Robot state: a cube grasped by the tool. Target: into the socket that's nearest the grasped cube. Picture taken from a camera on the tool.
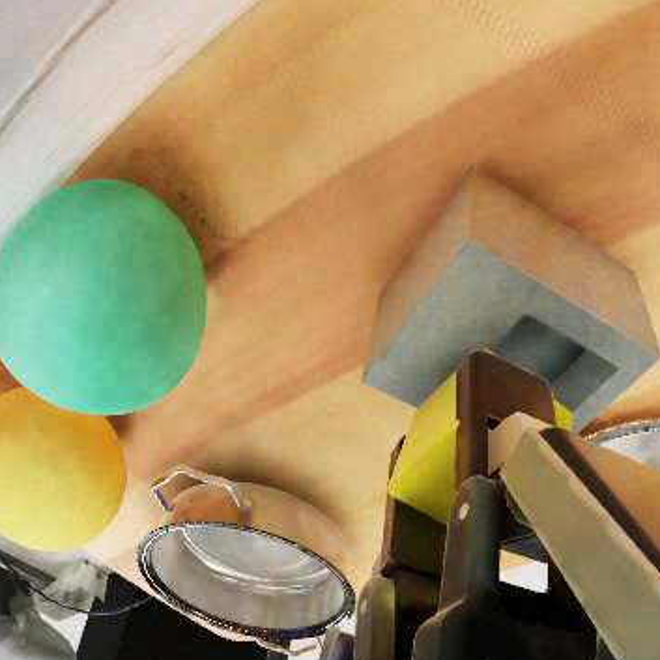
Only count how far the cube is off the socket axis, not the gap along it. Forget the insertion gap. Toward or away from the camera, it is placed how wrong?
Too far away from the camera
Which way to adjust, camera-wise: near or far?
Near.
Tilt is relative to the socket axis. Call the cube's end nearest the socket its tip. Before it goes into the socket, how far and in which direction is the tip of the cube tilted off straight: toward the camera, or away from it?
6° away from the camera
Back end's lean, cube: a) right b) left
b
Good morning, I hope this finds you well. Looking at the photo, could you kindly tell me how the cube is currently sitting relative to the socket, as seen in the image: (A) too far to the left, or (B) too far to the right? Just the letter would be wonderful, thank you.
A
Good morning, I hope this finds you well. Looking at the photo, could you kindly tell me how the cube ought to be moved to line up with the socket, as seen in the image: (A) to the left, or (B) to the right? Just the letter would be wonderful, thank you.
B
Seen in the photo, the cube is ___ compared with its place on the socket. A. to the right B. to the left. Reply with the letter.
B
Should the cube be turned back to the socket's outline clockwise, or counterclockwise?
counterclockwise
